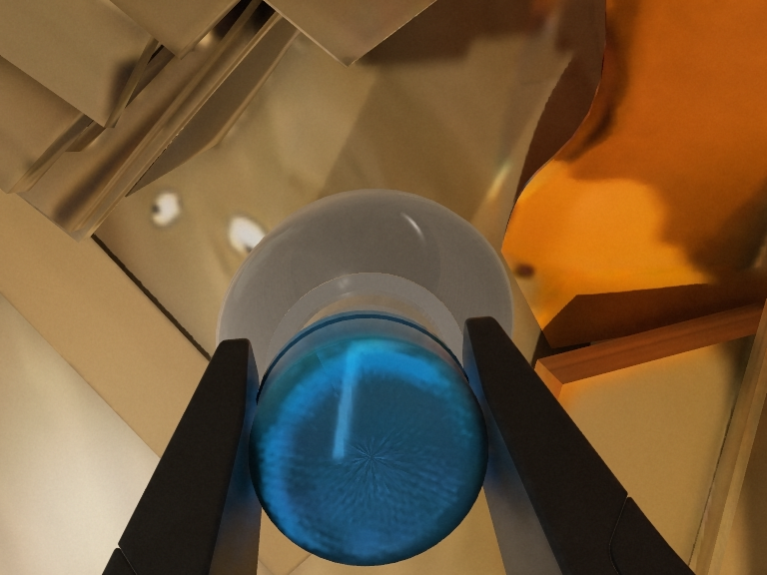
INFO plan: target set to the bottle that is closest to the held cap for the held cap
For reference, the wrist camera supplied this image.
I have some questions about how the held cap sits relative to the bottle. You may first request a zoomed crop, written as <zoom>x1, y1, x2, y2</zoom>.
<zoom>170, 220, 500, 550</zoom>
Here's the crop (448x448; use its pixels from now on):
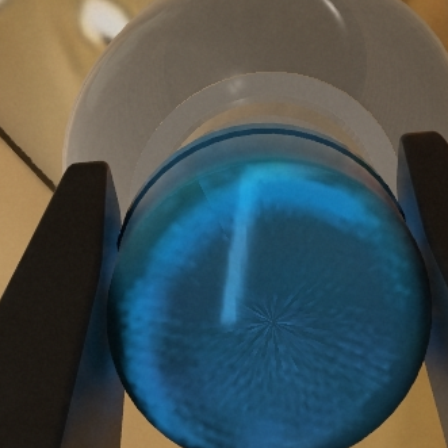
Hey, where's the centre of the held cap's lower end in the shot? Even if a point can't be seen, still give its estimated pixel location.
(265, 269)
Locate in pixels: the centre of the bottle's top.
(266, 227)
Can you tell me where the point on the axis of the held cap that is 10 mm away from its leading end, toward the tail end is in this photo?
(270, 300)
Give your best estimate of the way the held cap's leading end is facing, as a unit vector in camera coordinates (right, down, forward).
[-0.07, -0.16, 0.98]
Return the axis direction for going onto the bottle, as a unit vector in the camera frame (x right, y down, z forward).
[-0.06, -0.16, 0.99]
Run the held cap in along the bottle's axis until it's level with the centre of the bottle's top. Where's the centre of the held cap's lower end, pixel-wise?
(261, 247)
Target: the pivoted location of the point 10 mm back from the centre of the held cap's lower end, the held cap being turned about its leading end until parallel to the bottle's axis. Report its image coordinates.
(269, 300)
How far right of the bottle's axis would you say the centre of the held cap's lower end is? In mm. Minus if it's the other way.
-0.8
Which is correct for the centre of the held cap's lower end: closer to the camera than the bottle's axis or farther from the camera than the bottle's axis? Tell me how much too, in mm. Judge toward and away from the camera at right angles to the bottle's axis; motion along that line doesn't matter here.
2.3 mm farther
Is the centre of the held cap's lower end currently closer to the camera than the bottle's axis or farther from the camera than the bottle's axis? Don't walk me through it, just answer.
Farther
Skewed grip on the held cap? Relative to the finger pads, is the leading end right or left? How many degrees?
1° left
